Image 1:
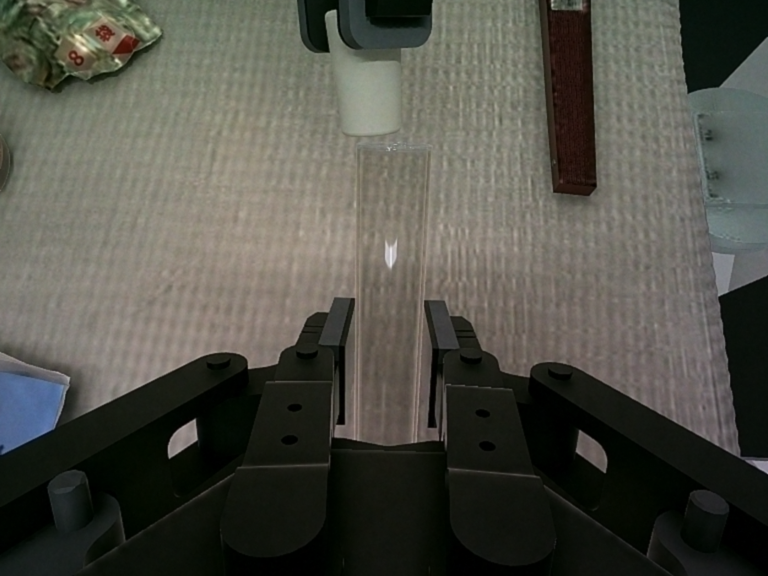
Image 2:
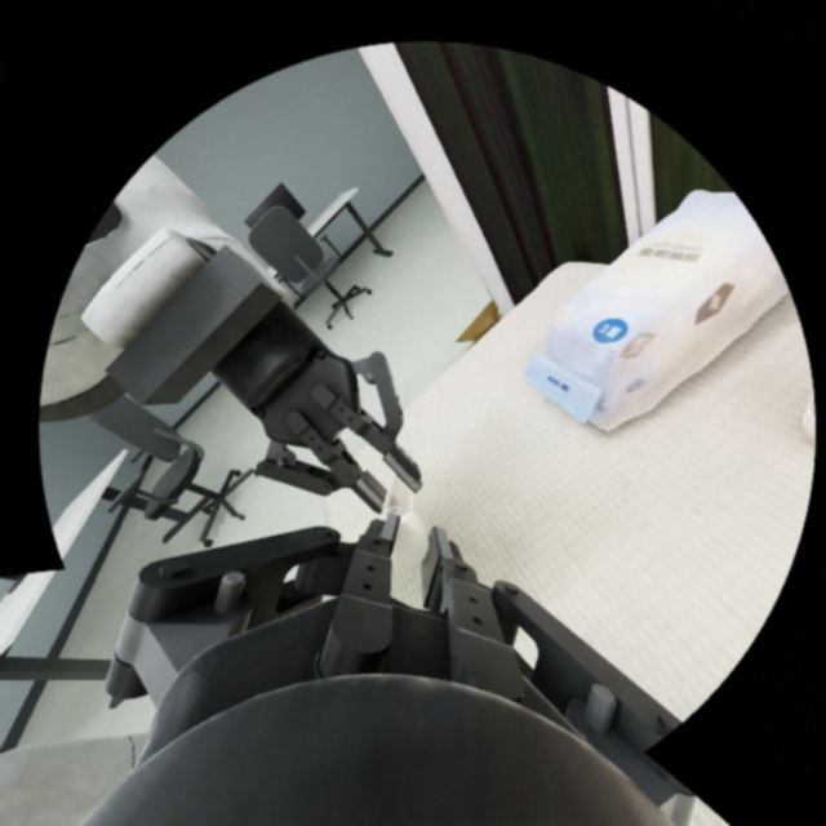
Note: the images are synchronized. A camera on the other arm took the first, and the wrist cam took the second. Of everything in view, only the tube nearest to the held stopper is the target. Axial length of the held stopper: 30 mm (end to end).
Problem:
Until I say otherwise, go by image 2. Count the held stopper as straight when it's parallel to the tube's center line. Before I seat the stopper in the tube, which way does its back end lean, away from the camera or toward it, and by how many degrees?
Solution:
Toward the camera, by 7 degrees.
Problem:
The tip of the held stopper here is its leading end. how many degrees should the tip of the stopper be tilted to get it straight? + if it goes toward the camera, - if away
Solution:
+7°
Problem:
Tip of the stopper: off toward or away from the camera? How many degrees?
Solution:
Away, 7°
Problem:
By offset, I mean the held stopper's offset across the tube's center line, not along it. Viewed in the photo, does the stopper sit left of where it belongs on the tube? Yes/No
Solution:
No
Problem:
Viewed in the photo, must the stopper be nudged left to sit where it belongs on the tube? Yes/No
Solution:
Yes
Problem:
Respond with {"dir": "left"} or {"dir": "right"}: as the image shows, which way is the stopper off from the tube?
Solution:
{"dir": "right"}
